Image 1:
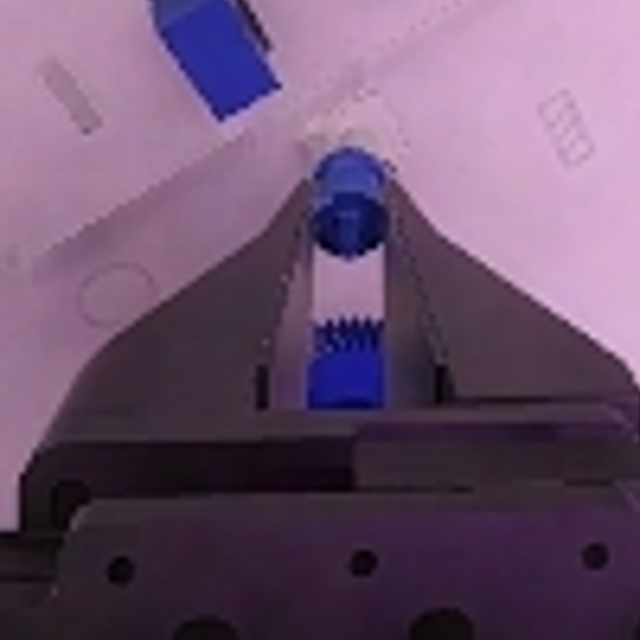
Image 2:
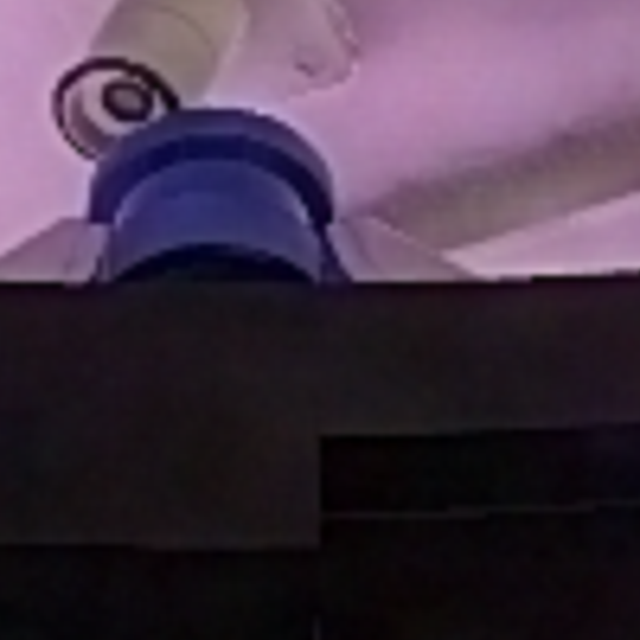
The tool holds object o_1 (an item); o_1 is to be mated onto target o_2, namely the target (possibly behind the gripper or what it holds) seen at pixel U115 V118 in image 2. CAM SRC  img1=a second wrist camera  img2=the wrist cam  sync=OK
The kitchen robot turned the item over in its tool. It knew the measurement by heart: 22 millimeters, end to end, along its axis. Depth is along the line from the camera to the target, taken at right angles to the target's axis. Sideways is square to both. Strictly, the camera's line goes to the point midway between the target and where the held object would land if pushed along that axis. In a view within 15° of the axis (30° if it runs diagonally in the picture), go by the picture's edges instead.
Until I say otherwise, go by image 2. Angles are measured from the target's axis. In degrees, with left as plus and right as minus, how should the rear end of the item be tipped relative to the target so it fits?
+14°

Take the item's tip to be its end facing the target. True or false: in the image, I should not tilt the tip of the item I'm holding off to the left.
True

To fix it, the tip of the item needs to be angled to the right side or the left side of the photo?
It needs to be angled to the right side.

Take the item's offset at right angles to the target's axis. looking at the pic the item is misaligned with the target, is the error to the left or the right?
to the right

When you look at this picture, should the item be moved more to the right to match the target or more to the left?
left

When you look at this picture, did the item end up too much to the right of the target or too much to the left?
right
